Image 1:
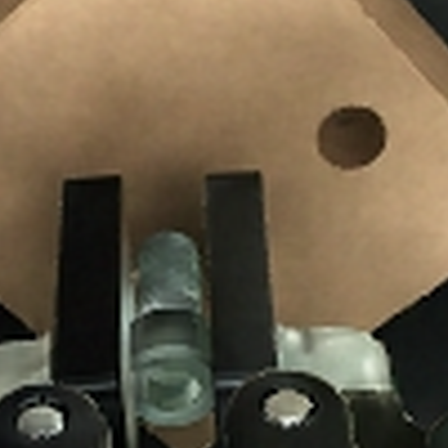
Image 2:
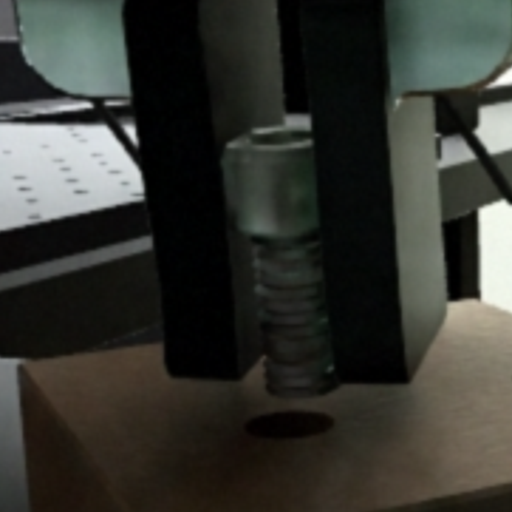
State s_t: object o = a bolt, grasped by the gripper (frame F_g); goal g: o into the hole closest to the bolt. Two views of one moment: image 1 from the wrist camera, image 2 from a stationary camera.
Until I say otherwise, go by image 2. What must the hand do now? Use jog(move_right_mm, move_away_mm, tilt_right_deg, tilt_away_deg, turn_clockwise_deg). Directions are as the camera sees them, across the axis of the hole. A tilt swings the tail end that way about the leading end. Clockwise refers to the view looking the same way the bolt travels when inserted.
jog(-1.6, -4.6, 2, 6, 0)
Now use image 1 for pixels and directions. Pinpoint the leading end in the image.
(167, 255)
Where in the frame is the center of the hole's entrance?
(169, 277)
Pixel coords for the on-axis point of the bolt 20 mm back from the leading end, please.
(171, 363)
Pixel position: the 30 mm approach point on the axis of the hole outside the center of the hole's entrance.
(173, 421)
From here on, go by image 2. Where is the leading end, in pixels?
(304, 383)
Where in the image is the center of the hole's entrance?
(289, 424)
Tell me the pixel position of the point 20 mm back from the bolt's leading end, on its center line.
(286, 187)
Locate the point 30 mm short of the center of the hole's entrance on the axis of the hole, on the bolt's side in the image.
(273, 110)
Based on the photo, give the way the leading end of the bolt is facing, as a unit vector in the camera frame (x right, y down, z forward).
[0.06, 0.95, 0.29]
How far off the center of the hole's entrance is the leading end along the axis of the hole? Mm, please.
2.6 mm
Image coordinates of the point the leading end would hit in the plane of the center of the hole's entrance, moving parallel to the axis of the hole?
(305, 409)
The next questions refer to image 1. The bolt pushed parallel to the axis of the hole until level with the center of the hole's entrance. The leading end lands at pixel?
(167, 244)
